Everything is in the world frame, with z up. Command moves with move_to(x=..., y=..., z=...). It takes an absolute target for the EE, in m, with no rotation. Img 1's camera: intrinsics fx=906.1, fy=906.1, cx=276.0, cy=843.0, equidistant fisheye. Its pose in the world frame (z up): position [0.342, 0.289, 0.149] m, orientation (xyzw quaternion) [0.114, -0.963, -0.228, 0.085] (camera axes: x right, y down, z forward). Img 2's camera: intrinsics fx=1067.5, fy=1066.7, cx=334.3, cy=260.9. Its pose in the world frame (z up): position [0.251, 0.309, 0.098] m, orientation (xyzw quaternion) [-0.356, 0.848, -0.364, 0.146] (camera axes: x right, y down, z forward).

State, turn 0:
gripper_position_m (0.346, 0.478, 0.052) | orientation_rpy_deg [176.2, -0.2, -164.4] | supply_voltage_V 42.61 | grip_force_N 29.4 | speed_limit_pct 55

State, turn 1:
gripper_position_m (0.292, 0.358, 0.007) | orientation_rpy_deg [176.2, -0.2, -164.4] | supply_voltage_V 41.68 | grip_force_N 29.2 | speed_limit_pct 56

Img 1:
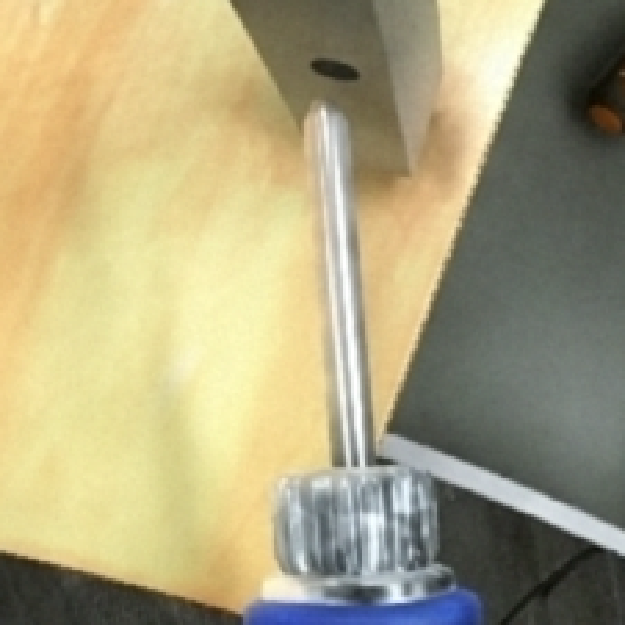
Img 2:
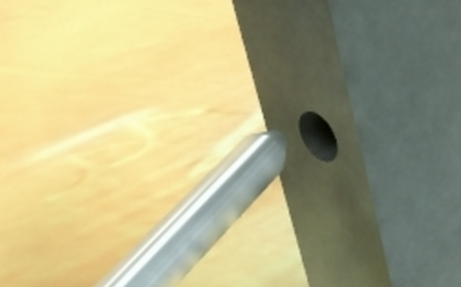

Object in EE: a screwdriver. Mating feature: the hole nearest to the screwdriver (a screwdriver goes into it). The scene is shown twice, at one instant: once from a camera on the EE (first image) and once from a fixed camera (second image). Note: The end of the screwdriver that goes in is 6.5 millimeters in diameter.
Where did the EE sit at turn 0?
(0.346, 0.478, 0.052)
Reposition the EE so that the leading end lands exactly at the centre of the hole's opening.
move_to(x=0.292, y=0.351, z=0.004)
